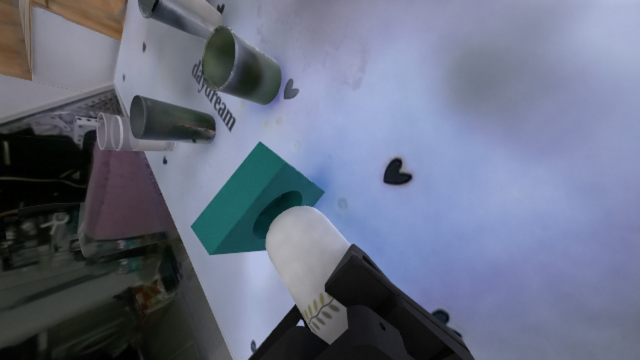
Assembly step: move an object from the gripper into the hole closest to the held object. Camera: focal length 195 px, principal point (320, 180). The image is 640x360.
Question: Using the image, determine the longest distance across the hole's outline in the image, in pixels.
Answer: 64 px
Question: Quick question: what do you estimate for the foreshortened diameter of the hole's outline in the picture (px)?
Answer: 28 px
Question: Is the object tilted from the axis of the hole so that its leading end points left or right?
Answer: right
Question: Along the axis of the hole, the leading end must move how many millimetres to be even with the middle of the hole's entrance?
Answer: 15.4 mm
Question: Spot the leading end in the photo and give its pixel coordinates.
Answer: (286, 220)
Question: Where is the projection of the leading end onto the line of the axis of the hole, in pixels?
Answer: (289, 224)
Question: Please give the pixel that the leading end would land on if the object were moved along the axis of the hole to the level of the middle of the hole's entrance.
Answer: (277, 210)
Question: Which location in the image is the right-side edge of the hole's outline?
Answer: (301, 194)
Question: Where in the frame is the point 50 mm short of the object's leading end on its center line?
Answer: (318, 264)
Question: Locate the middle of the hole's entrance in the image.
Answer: (279, 215)
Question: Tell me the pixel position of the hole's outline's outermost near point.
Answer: (268, 204)
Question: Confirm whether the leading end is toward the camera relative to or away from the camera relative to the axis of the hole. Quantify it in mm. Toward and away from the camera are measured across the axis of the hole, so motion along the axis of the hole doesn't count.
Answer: Unclear from this view: somewhere between 16.0 mm toward and 6.0 mm toward. I'd look again from closer, or from another side.
